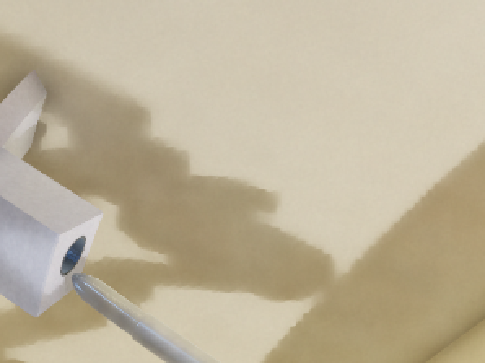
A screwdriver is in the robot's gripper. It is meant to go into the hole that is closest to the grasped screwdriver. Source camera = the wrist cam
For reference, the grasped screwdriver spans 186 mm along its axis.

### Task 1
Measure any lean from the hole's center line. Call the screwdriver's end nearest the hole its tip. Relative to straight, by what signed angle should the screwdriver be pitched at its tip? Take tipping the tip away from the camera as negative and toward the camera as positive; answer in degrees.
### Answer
+4°
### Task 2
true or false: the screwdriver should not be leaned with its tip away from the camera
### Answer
true
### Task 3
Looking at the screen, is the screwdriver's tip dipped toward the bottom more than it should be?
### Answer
No
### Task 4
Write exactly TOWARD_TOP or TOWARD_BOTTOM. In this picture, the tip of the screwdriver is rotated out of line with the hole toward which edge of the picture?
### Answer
TOWARD_TOP
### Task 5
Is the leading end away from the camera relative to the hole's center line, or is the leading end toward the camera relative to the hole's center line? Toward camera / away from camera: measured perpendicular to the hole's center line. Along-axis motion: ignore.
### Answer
away
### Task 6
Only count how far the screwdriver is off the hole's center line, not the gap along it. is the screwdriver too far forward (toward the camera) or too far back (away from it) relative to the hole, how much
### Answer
too far back, 1.8 mm
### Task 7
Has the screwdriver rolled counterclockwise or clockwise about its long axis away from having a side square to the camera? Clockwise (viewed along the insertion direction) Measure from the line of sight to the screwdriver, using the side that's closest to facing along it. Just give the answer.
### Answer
counterclockwise
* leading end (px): (72, 276)
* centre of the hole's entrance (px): (73, 255)
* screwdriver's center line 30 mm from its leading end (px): (169, 346)
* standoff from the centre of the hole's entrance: 1.9 mm
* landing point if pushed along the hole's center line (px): (66, 272)
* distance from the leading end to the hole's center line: 4.2 mm
